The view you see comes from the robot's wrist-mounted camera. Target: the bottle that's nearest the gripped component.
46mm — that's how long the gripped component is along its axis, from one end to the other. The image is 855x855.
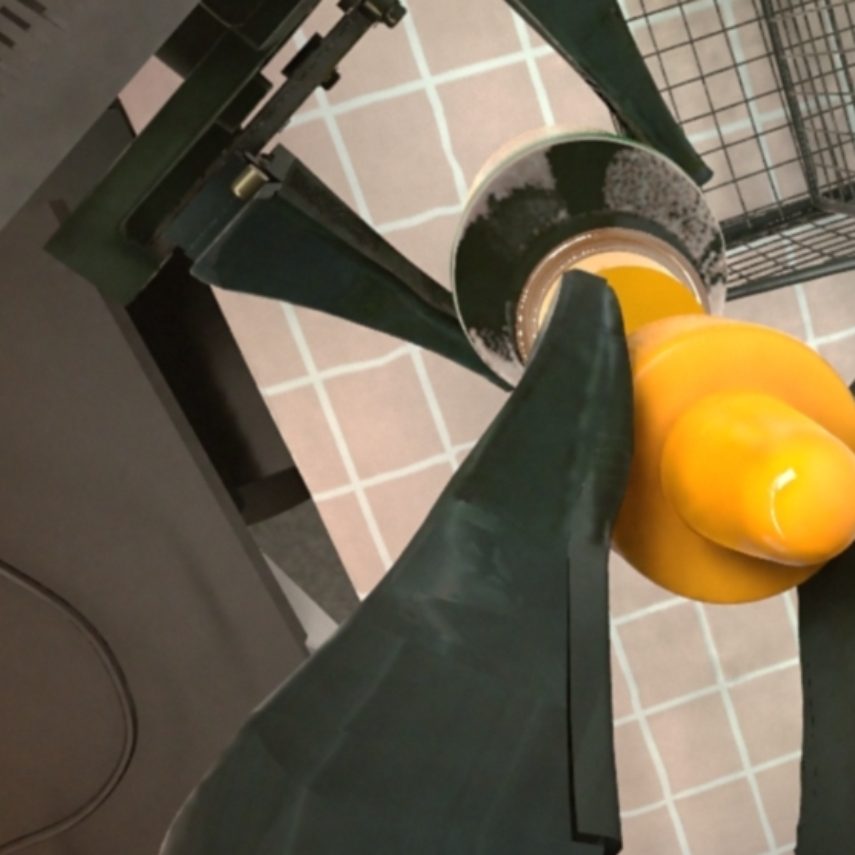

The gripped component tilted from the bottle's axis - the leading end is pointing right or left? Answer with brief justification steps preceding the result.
Leading end at (695, 446)
30 mm back along its center line: (763, 480)
If it were straight, that would be at (746, 537)
The difference has a component of 17.2 px right
At about 10.26 px/mm, that's 17.2 / 10.26 = 1.7 mm
Its tail end leans asin(1.7 / 30) = 3° that way, so its leading end points left
=> Left
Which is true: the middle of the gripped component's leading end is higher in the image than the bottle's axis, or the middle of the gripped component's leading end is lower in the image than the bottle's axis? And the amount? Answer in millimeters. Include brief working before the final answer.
Leading end at (695, 446), bottle at (628, 351)
Gap along the axis ≈ 33.9 mm
Pushed straight on, it lands at (658, 380)
Its miss has a component of 30.0 px down in the image
Scale that way ≈ 6.6 px/mm
Offset = 30.0 / 6.6 = 4.5 mm
=> Lower, 4.5 mm
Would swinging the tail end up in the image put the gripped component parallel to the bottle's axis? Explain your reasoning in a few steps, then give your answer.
Leading end at (695, 446)
30 mm back along its center line: (763, 480)
If it were straight, that would be at (746, 537)
The difference has a component of 53.6 px up in the image
At about 9.86 px/mm, that's 53.6 / 9.86 = 5.4 mm
Its tail end leans asin(5.4 / 30) = 10° that way, so its leading end points down in the image
=> No
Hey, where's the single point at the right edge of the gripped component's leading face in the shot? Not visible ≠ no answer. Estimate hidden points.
(820, 439)
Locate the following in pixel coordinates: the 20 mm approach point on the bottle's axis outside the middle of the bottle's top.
(645, 384)
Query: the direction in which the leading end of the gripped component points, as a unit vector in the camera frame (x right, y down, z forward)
[-0.23, -0.08, 0.97]
